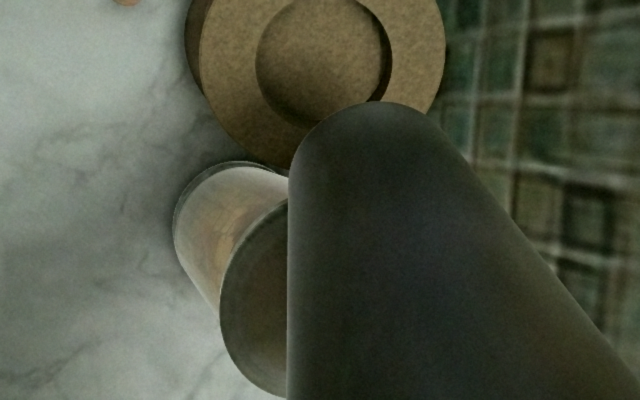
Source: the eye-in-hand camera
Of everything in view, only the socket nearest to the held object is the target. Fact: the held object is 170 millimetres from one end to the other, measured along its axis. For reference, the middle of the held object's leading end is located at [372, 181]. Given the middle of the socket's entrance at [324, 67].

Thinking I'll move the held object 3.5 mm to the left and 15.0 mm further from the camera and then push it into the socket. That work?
Not yet. That move goes the wrong way. Shift the held object 3.5 mm to the left and 15.0 mm nearer to the camera. Then push it straight in.
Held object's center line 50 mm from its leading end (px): [397, 255]
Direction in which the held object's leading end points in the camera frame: [-0.10, -0.53, 0.84]
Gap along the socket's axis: 97.6 mm
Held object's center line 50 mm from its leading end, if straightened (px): [399, 257]
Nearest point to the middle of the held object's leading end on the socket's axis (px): [353, 154]
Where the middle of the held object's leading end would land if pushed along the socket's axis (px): [339, 89]
